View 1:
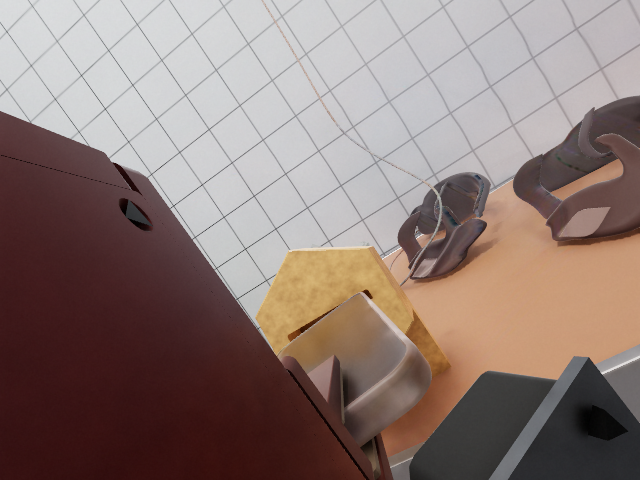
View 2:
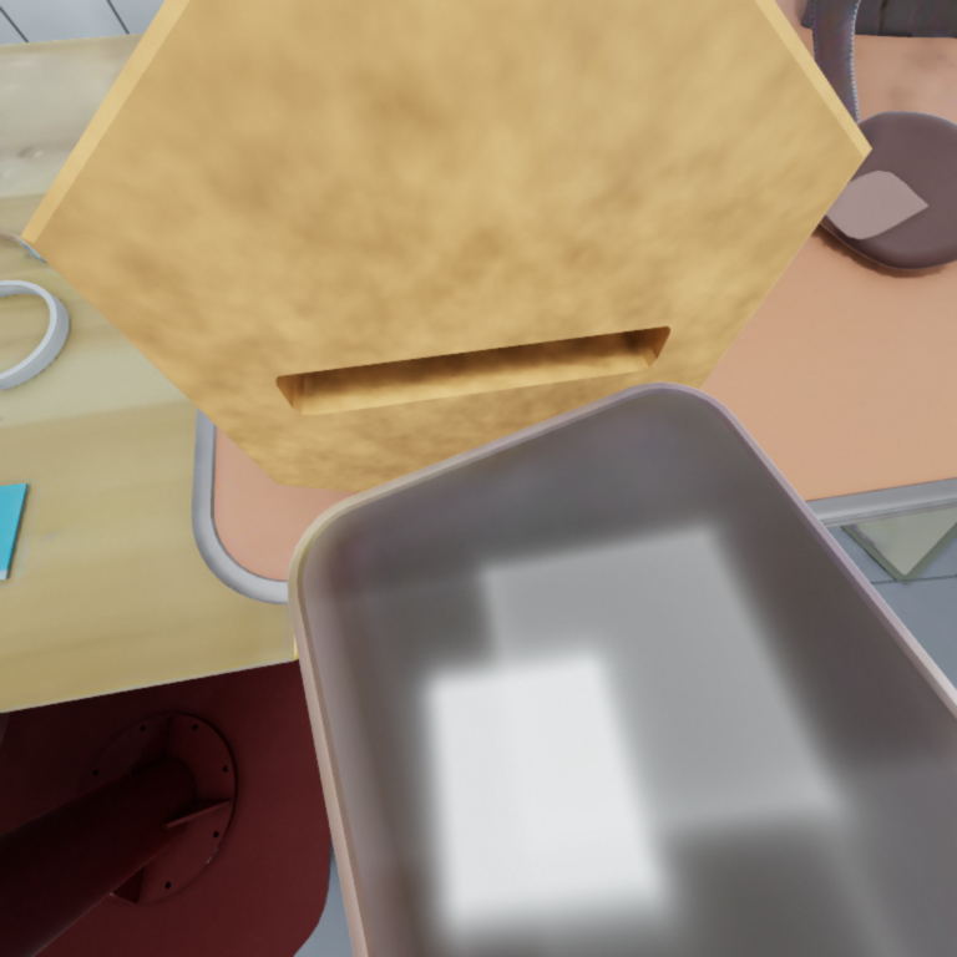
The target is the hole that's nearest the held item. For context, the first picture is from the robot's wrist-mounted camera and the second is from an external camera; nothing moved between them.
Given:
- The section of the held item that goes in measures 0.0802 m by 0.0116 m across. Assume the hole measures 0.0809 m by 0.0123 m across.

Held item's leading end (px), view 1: (323,325)
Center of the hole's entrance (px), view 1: (329,319)
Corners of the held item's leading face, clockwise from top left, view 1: (285,345), (353,294), (361,306), (293,357)
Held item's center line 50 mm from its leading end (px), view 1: (323,343)
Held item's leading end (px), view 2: (493,450)
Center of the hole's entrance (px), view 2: (479,372)
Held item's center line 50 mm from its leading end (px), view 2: (634,749)
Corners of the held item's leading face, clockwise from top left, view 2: (312,506), (659,371), (639,405), (339,524)
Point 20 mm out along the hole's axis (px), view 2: (496,451)
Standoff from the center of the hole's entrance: 0.0197 m
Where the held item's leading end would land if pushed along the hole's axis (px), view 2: (477,373)
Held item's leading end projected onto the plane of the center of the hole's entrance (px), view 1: (329,319)

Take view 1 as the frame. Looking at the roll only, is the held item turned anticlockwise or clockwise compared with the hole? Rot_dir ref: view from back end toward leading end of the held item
Anticlockwise

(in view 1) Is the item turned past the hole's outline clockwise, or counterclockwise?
counterclockwise

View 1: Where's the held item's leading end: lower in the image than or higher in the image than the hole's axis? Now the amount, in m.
Lower, 0.0003 m

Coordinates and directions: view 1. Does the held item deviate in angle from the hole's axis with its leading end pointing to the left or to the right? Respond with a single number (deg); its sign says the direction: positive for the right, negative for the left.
-13

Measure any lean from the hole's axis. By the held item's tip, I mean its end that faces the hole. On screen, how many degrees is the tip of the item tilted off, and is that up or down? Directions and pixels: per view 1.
3°, down
